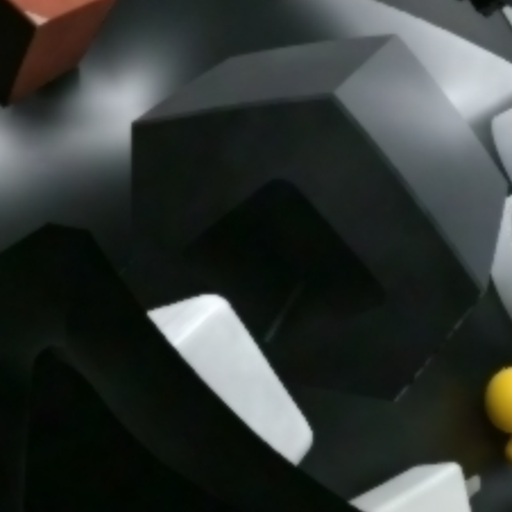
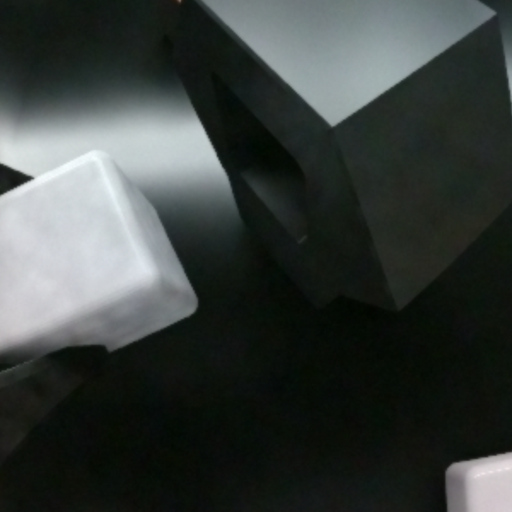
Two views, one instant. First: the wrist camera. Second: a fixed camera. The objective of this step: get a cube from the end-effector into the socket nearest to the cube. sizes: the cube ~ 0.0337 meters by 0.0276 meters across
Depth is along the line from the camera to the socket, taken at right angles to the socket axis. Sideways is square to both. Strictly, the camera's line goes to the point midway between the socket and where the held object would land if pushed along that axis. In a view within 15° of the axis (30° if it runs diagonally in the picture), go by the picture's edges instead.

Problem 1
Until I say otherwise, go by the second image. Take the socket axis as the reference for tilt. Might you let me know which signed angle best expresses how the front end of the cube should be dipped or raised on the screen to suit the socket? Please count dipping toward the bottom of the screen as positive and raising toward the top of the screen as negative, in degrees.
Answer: -6°
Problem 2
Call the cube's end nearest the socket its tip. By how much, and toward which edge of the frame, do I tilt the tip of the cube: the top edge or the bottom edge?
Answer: 6° toward the top edge
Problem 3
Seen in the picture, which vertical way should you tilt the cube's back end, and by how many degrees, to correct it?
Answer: Down, 6°
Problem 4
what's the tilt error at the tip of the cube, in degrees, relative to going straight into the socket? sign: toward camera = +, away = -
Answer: +7°
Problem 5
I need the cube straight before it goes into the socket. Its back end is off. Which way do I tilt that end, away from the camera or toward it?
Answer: Toward the camera.
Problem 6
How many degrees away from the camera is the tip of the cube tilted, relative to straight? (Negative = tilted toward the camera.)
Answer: -7°
